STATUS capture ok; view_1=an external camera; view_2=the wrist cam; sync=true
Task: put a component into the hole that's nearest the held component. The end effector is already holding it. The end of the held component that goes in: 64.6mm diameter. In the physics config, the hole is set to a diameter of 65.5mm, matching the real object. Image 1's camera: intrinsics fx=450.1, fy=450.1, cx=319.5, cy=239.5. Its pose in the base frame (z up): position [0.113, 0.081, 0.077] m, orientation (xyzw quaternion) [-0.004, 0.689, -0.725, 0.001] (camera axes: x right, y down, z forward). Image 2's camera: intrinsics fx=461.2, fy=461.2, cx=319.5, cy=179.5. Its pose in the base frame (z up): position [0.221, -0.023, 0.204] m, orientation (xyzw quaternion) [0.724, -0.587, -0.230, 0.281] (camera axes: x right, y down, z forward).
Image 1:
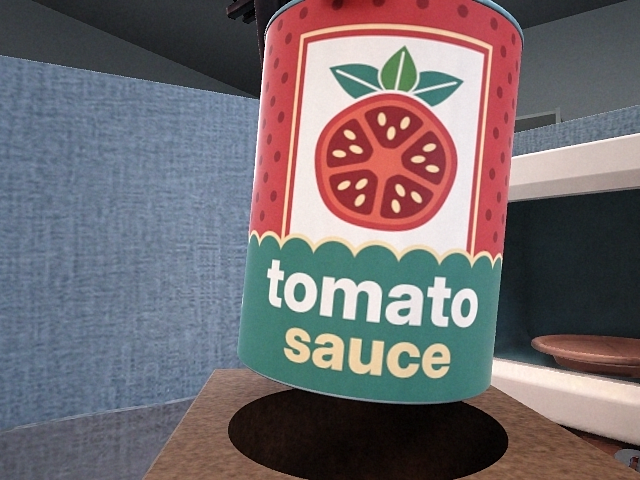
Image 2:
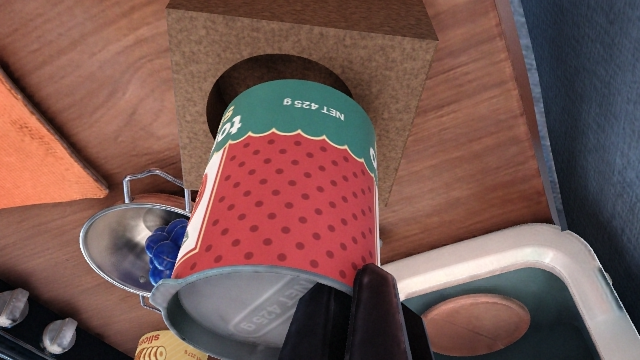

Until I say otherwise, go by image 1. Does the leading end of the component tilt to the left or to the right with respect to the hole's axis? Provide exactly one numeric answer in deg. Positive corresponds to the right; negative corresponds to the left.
-5.3

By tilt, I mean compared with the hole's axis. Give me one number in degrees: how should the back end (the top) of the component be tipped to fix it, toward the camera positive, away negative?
-1.8°

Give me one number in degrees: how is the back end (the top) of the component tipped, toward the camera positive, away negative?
+1.8°

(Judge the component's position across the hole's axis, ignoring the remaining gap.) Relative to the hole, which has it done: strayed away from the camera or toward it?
away

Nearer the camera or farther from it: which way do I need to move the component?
Nearer the camera.
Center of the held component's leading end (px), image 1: (359, 360)
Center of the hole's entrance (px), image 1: (363, 420)
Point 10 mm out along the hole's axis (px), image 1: (363, 378)
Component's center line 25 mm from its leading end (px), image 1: (368, 265)
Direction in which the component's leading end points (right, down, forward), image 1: [-0.09, 1.00, -0.01]
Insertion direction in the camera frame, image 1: [-0.01, 1.00, -0.05]
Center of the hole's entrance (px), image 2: (282, 122)
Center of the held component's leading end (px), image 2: (298, 142)
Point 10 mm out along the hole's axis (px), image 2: (280, 135)
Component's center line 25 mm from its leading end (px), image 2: (291, 187)
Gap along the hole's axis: 0.0128 m
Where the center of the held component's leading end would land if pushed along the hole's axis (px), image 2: (299, 124)
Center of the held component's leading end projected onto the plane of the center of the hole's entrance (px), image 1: (359, 410)

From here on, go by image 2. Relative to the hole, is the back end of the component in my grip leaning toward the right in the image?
No

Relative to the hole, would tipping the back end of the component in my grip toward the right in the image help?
Yes
